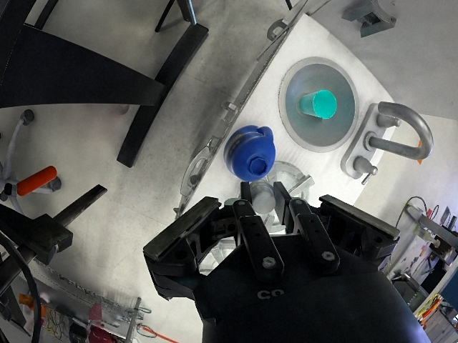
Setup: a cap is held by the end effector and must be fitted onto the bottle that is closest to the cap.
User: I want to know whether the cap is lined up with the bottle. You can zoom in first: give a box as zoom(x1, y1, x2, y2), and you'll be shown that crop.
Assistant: zoom(200, 120, 300, 220)
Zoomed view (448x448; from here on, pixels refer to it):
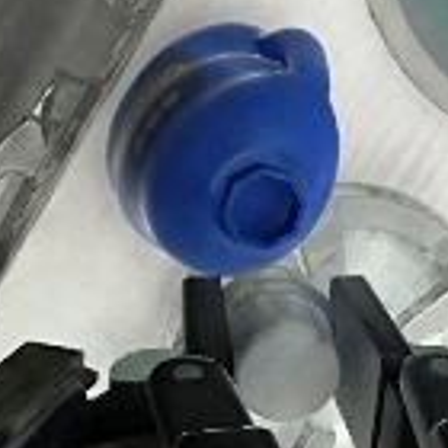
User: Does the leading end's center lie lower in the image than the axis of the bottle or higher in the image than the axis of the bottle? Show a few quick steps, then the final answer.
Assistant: Leading end at (269, 321), bottle at (266, 210)
Gap along the axis ≈ 31.3 mm
Pushed straight on, it lands at (237, 269)
Its miss has a component of 58.0 px toward the bottom of the picture
Scale that way ≈ 4.17 px/mm
Offset = 58.0 / 4.17 = 13.9 mm
Answer: lower
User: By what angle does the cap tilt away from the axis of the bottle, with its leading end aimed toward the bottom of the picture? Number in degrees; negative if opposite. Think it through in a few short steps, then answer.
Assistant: Leading end at (269, 321)
20 mm back along its center line: (286, 368)
If it were straight, that would be at (295, 365)
The difference has a component of 2.4 px toward the bottom of the picture
At about 5.06 px/mm, that's 2.4 / 5.06 = 0.5 mm
Its tail end leans asin(0.5 / 20) = 1° that way, so its leading end points toward the top of the picture
Answer: -1
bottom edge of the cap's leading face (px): (265, 377)
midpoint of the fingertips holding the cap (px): (272, 322)
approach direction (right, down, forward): [-0.09, -0.29, 0.95]
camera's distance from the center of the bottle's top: 20.3 cm
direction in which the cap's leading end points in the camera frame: [-0.01, -0.32, 0.95]
